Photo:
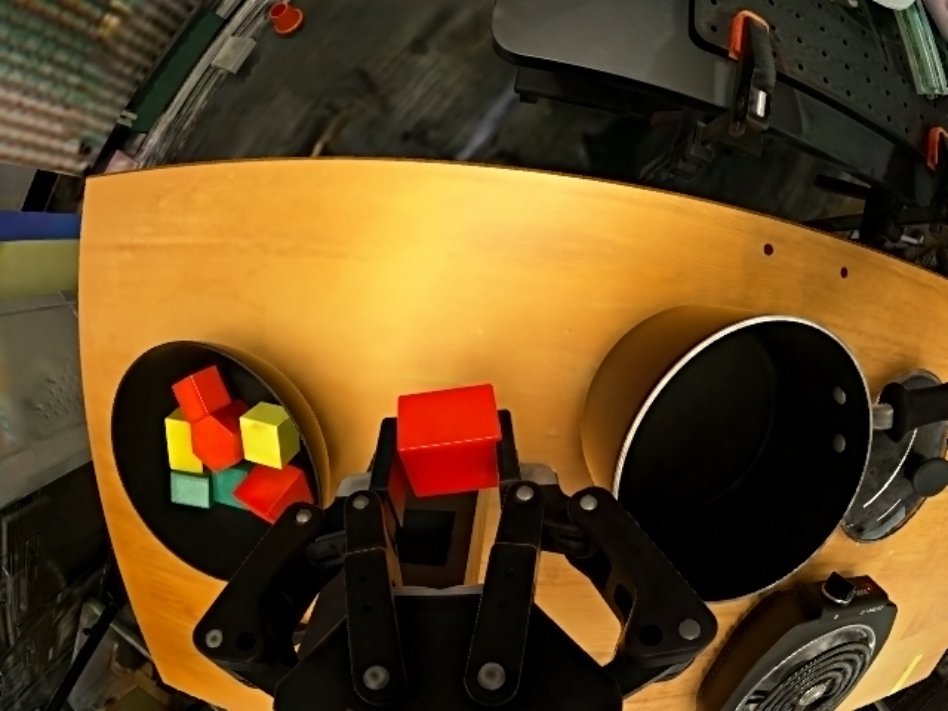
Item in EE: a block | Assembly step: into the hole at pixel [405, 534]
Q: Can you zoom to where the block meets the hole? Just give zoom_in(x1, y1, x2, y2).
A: zoom_in(310, 360, 660, 710)
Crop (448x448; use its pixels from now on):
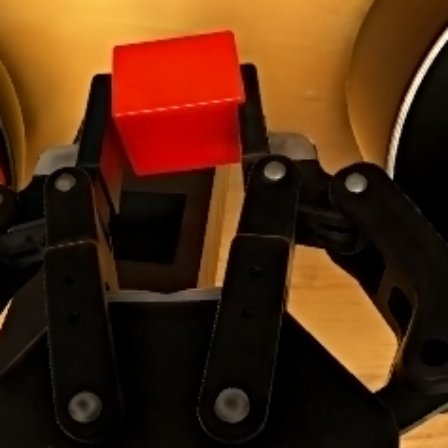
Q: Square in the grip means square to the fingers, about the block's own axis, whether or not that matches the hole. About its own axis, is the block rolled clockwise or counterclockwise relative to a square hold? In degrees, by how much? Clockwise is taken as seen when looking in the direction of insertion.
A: Counterclockwise, 4°
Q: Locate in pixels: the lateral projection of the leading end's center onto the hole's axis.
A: (103, 166)
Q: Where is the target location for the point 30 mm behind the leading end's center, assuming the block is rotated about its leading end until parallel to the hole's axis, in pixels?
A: (176, 64)
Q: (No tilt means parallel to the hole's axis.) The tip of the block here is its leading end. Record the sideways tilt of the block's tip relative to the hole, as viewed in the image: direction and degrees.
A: Right, 3°
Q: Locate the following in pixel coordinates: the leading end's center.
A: (189, 136)
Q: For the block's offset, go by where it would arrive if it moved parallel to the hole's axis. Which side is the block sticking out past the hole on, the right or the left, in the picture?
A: right
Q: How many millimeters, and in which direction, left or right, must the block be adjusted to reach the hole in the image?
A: 29.1 mm, left
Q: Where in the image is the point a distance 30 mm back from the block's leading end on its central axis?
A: (177, 81)
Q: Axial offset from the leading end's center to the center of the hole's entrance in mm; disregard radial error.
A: 30.8 mm
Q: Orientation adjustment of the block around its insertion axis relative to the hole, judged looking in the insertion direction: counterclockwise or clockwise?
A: clockwise
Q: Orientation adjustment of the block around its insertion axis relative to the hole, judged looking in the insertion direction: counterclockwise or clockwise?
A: clockwise
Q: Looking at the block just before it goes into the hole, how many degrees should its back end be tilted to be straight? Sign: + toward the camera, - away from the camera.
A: -13°
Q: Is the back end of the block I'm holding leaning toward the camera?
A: Yes.
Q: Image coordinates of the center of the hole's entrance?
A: (122, 223)
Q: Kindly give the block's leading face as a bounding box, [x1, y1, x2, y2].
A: [133, 98, 250, 177]
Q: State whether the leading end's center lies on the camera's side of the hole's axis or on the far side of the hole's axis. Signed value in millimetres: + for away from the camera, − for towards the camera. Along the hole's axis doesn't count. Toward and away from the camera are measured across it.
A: 4.0
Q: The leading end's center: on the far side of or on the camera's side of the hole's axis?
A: Far side
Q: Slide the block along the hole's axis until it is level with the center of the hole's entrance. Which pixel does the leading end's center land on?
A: (199, 196)
